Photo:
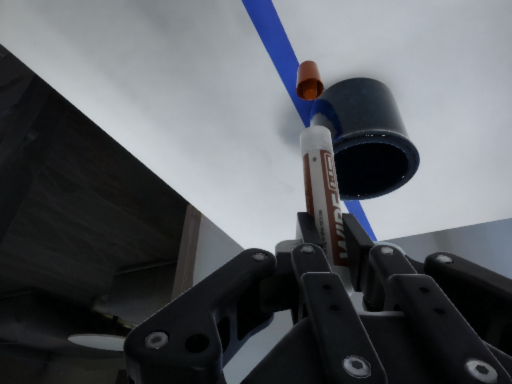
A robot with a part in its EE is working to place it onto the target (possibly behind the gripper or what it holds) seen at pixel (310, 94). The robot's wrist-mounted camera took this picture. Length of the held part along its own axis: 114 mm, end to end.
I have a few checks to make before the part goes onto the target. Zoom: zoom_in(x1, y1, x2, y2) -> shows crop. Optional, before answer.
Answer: zoom_in(250, 50, 380, 180)
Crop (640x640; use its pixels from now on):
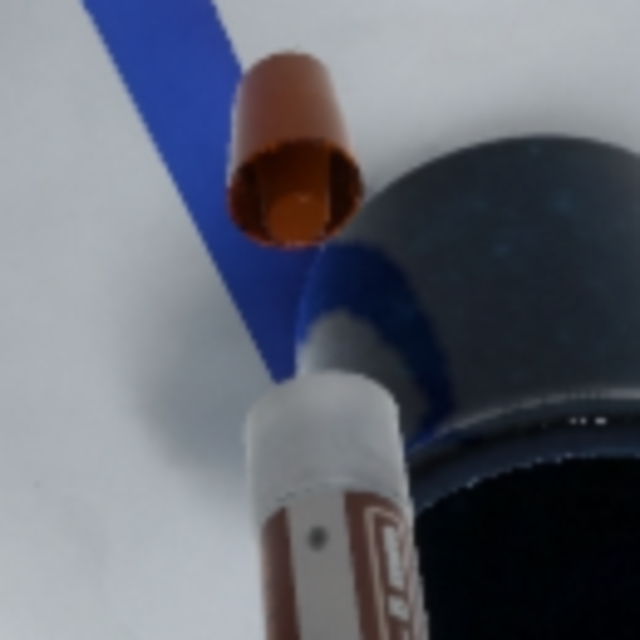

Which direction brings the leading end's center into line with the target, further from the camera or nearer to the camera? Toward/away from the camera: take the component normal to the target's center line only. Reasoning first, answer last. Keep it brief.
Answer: Leading end at (319, 421), target at (297, 221)
Gap along the axis ≈ 43.0 mm
Pushed straight on, it lands at (296, 192)
Its miss has a component of 28.8 px nearer to the camera
Scale that way ≈ 6.0 px/mm
Offset = 28.8 / 6.0 = 4.8 mm
Answer: Further

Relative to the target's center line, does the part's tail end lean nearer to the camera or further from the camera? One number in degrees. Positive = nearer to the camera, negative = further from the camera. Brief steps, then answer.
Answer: Leading end at (319, 421)
20 mm back along its center line: (335, 557)
If it were straight, that would be at (332, 549)
The difference has a component of 9.1 px further from the camera
At about 5.72 px/mm, that's 9.1 / 5.72 = 1.6 mm
Its tail end leans asin(1.6 / 20) = 5° that way, so its leading end points nearer to the camera
Answer: -5
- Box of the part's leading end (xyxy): [244, 369, 395, 468]
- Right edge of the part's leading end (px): (396, 410)
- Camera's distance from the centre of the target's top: 23.3 cm
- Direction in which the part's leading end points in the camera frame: [0.00, -0.86, 0.51]
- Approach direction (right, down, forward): [0.03, -0.82, 0.58]
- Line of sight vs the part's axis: 50 degrees
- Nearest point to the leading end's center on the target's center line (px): (319, 449)
